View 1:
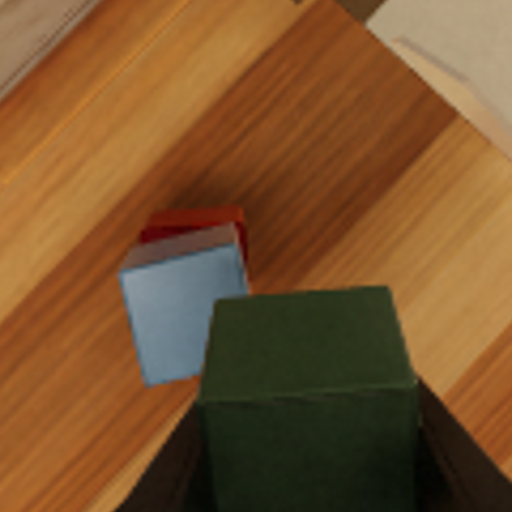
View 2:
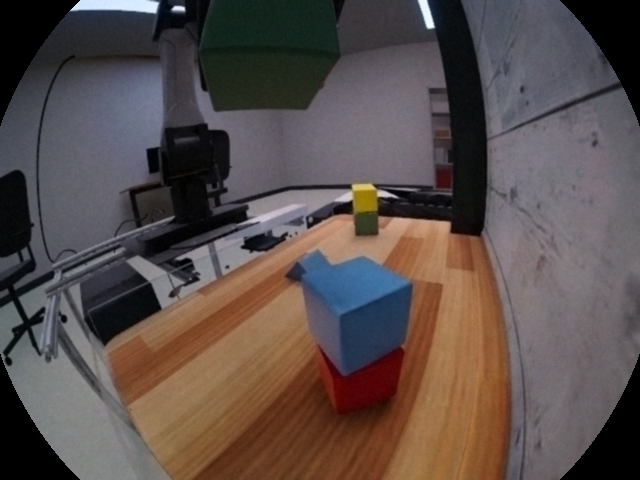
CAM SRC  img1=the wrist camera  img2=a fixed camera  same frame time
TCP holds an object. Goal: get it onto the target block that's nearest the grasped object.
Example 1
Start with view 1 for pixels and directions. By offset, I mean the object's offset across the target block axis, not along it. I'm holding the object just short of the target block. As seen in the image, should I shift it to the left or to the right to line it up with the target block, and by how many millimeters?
To the left, 23 mm
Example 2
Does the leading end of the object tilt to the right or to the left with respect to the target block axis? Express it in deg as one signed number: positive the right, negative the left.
5.1
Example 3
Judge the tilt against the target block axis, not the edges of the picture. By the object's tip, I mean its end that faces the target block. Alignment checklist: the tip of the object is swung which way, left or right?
right
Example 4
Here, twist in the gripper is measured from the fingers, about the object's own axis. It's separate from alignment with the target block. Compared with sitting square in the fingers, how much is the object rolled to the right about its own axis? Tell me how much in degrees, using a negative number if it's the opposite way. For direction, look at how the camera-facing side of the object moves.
-1.4
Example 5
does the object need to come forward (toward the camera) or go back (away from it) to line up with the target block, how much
back, 7 mm
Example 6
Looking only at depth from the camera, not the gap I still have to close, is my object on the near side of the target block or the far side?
It's on the near side.
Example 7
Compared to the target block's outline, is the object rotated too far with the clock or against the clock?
with
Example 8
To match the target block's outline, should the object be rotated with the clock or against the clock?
against
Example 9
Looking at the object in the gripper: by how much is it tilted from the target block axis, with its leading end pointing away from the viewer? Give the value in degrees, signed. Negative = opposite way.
-12.2
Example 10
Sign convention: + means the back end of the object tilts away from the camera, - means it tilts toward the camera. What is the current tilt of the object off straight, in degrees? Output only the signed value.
+12.2
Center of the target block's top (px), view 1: (190, 315)
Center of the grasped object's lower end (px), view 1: (308, 367)
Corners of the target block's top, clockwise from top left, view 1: (115, 271), (236, 241), (263, 359), (143, 390)
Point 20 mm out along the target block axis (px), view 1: (186, 342)
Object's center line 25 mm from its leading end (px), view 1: (314, 470)
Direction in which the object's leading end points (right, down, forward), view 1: [-0.02, -0.22, 0.98]
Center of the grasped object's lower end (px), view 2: (265, 86)
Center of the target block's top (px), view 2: (354, 278)
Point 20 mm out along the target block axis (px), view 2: (352, 222)
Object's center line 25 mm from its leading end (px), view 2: (267, 21)
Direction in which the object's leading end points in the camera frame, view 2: [0.07, 0.99, 0.11]
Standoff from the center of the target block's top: 6.0 cm
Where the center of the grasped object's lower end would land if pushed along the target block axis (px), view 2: (294, 304)
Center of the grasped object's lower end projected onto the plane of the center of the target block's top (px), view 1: (281, 279)
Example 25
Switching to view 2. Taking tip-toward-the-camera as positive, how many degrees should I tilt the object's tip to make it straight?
-13.1 degrees
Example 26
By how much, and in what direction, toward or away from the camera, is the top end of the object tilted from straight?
13.1° away from the camera
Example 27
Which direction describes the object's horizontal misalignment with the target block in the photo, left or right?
Left
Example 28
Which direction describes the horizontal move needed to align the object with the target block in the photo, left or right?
Right
